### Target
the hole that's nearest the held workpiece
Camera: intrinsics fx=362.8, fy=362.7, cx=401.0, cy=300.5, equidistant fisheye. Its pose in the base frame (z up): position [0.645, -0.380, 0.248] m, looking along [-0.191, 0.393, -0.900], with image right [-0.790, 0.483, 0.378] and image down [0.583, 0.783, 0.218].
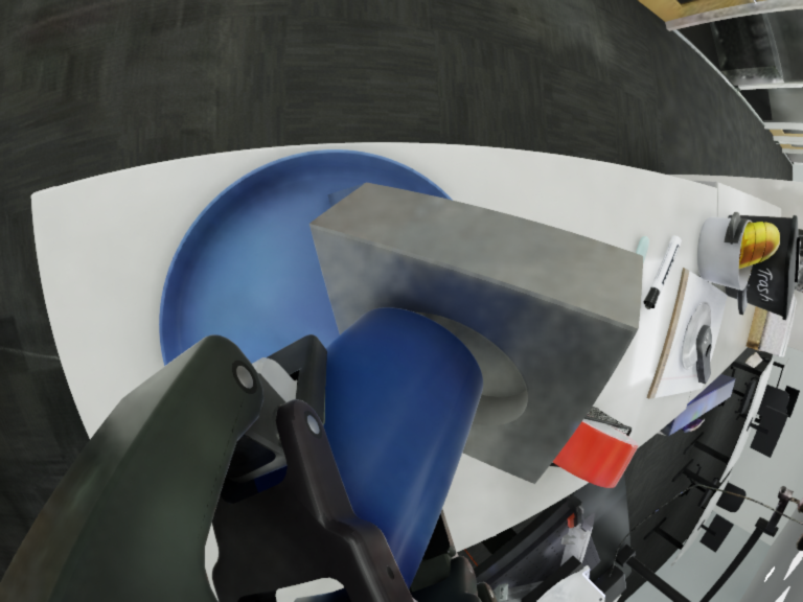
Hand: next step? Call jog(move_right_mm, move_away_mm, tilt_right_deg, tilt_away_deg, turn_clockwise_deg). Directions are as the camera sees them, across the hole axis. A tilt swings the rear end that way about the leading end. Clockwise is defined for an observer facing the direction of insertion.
jog(13.9, 0.3, -2, 2, 0)

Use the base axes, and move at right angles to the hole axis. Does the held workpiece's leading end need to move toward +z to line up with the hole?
yes

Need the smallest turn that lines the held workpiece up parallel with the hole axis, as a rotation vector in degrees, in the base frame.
[0, 3, 0]

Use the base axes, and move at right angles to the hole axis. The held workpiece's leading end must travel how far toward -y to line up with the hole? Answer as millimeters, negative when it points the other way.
-11

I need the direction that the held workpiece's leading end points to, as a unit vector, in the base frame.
[-0.86, 0.00, -0.52]

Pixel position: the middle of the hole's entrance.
(448, 376)

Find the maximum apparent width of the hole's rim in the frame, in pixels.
164 px

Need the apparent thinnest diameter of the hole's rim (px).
88 px

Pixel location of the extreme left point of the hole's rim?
(380, 331)

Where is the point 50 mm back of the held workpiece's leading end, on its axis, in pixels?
(347, 464)

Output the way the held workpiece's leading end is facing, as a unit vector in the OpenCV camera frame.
[0.48, -0.61, 0.63]

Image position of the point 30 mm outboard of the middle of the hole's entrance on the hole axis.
(410, 435)

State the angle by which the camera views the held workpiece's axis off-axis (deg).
57 degrees

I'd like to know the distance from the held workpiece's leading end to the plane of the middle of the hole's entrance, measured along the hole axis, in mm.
3 mm

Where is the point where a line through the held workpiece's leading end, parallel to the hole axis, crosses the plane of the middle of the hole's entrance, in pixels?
(420, 356)

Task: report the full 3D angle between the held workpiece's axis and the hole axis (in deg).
3 degrees
